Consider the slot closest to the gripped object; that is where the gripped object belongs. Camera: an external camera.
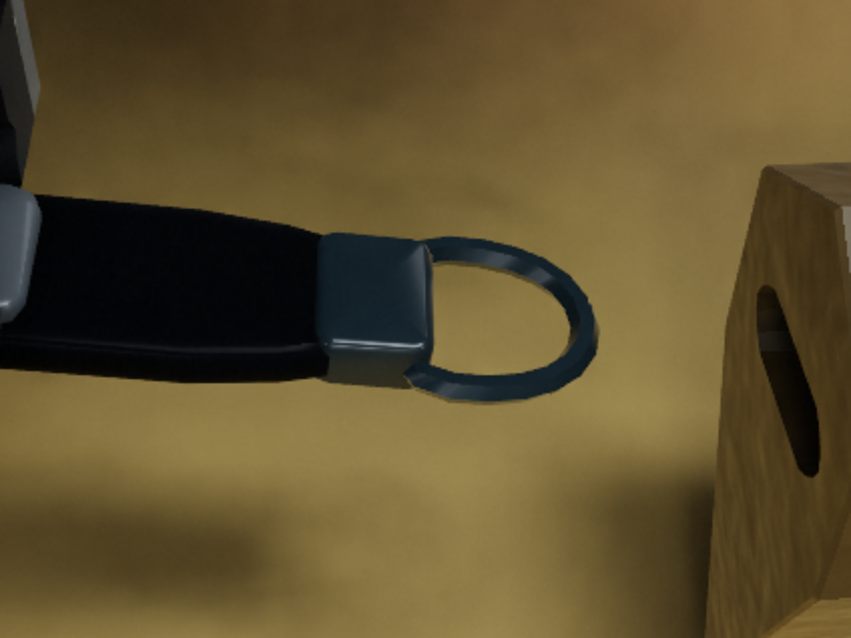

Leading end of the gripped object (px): (599, 329)
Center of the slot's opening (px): (786, 378)
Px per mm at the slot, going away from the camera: 3.4
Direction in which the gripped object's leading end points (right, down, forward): [0.99, 0.07, 0.15]
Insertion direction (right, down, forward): [0.99, -0.06, 0.16]
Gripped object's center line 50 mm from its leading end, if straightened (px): (50, 357)
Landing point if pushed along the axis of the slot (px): (769, 320)

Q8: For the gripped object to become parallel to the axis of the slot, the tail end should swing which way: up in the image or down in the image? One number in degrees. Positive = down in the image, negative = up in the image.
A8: 8

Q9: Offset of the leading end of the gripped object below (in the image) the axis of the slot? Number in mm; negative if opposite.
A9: -5

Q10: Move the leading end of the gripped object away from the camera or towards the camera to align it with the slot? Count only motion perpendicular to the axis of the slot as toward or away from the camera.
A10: Towards

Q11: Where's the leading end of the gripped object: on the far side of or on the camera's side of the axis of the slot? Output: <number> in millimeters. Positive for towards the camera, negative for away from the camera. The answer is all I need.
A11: -4
